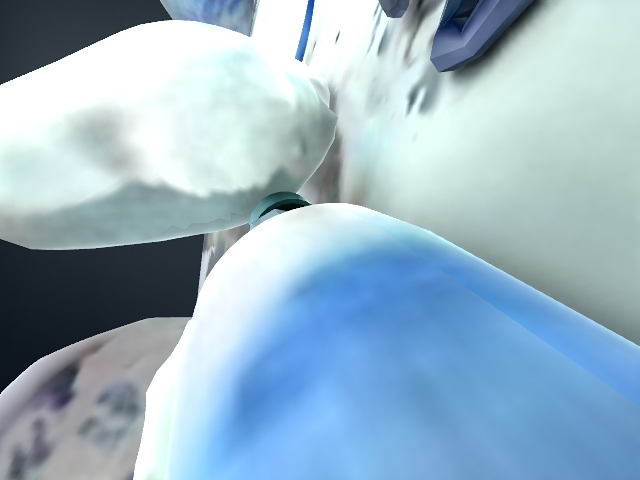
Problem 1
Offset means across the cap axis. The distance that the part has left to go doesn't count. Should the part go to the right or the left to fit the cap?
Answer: It should go to the right.
